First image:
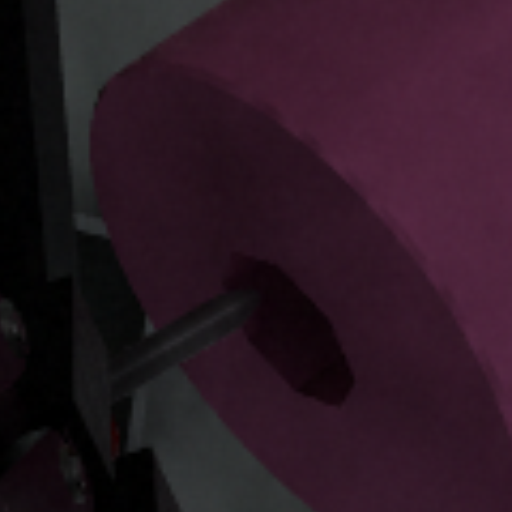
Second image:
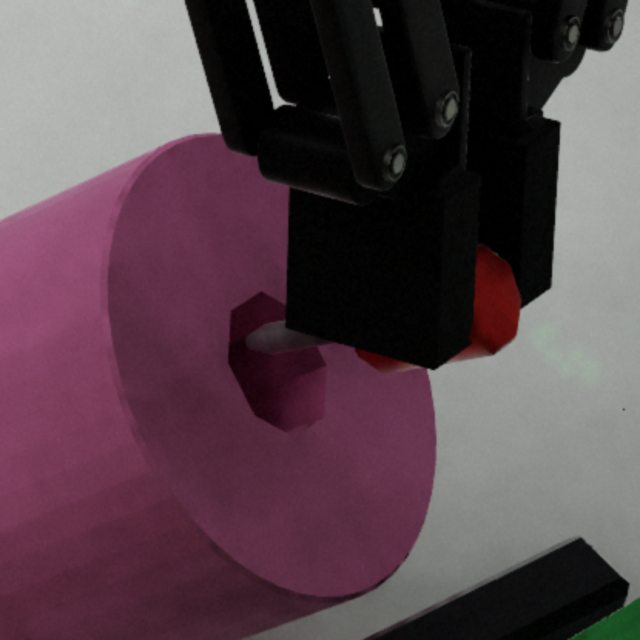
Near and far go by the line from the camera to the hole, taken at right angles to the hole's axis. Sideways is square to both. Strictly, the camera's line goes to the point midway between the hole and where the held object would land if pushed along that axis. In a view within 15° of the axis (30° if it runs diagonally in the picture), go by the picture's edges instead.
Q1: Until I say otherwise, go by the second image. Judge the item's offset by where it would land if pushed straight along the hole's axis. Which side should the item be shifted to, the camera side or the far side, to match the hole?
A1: The far side, 7.9 mm.
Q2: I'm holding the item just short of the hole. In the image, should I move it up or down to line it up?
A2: down
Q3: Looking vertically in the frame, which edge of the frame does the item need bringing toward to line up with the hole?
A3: The bottom edge
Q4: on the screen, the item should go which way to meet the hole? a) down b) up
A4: a
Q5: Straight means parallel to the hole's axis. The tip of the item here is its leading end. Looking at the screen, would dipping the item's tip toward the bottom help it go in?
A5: Yes
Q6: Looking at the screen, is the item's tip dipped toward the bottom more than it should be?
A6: No
